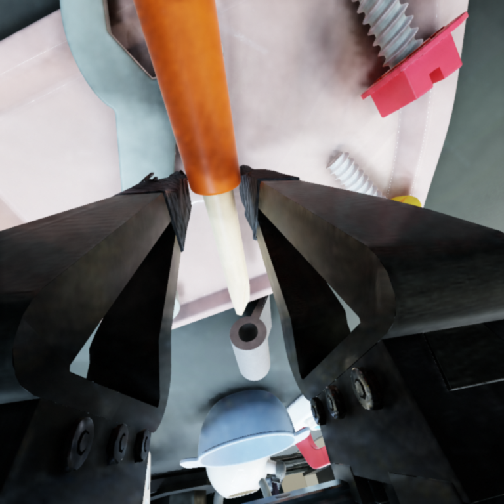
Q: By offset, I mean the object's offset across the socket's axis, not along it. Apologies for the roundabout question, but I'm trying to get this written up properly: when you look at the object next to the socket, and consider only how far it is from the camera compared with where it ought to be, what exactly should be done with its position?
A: Move it closer to the camera

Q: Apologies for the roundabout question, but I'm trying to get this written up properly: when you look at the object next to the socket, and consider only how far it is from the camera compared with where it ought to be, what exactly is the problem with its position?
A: It's too far from the camera

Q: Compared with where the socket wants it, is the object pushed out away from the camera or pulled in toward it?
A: Pushed out

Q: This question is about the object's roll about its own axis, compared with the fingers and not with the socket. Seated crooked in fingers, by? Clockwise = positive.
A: +30°

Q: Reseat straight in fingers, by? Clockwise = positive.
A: -30°

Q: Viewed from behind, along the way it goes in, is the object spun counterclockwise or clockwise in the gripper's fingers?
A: clockwise
